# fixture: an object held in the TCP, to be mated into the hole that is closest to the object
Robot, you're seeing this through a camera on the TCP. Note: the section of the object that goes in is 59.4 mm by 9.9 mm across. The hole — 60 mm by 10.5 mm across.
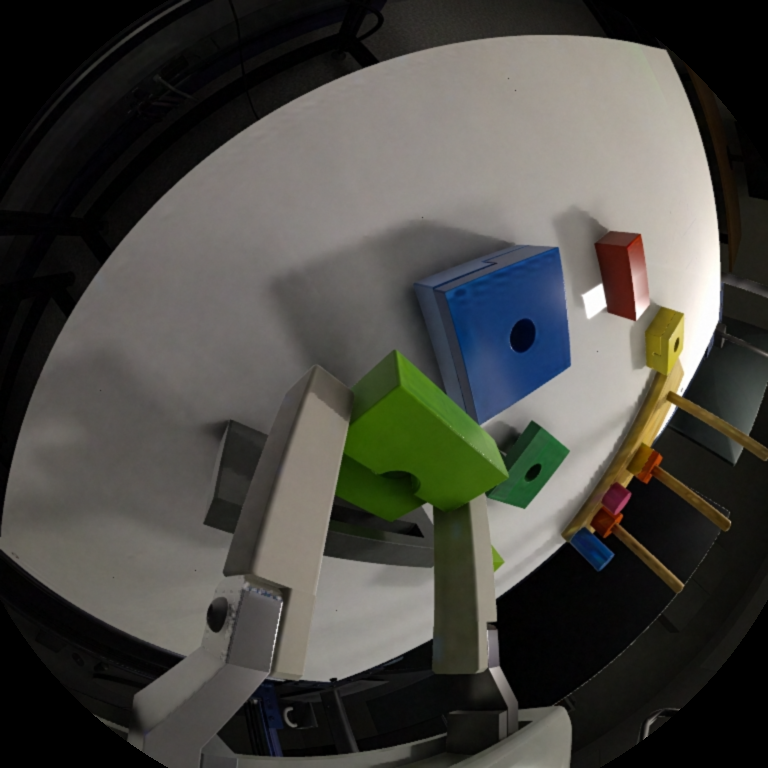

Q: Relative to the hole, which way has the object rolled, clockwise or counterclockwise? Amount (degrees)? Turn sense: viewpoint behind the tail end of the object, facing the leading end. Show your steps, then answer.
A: Across its leading end, its midline runs from (283, 455) to (390, 513)
Matched to the hole, that would run from (282, 462) to (390, 508)
So it's rolled about 6° clockwise
Answer: clockwise, 6°
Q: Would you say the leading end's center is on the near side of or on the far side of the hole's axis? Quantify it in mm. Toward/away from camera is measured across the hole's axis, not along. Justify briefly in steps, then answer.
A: Leading end at (342, 489), hole at (373, 521)
Gap along the axis ≈ 8.3 mm
Pushed straight in, it lands at (332, 502)
Its miss has a component of 8.5 px to the near side
Scale that way ≈ 1.18 px/mm
Offset = 8.5 / 1.18 = 7.2 mm
Answer: near side, 7.2 mm
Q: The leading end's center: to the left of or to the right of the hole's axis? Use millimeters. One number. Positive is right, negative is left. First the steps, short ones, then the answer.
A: Leading end at (342, 489), hole at (373, 521)
Gap along the axis ≈ 8.3 mm
Pushed straight in, it lands at (332, 502)
Its miss has a component of 44.3 px left
Scale that way ≈ 2.23 px/mm
Offset = 44.3 / 2.23 = 19.9 mm
Answer: -19.9
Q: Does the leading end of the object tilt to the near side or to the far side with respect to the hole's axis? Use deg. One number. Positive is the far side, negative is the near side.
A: +11
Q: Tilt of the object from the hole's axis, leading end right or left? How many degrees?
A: left, 17°
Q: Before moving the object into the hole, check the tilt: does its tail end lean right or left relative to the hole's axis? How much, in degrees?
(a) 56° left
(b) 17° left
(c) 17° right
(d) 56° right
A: c
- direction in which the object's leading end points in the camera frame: [-0.70, 0.60, 0.38]
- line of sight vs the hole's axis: 58°
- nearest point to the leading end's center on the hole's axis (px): (383, 509)
